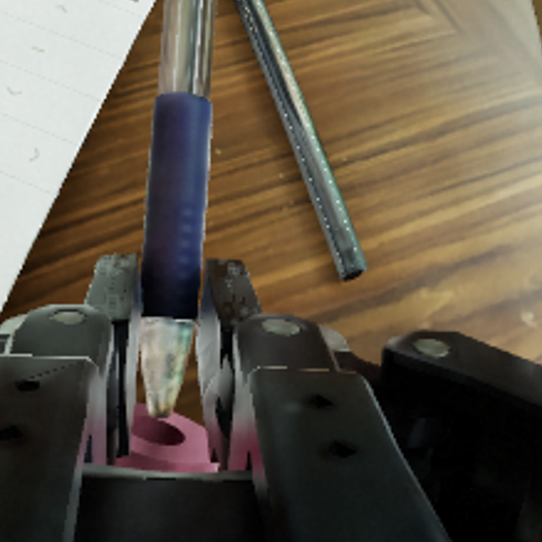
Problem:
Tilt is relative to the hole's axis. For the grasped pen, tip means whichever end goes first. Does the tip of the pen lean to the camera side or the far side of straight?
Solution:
It leans to the camera side, by 5.2°.
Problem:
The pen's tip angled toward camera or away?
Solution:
toward
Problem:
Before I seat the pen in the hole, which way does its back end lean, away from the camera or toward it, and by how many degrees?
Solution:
Away from the camera, by 5.2 degrees.
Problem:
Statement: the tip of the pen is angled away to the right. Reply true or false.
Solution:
true
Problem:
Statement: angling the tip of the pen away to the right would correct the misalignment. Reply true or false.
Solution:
false
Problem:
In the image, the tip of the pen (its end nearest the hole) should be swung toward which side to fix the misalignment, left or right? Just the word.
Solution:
left
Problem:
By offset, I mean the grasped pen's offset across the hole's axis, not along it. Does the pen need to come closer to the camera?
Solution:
No.
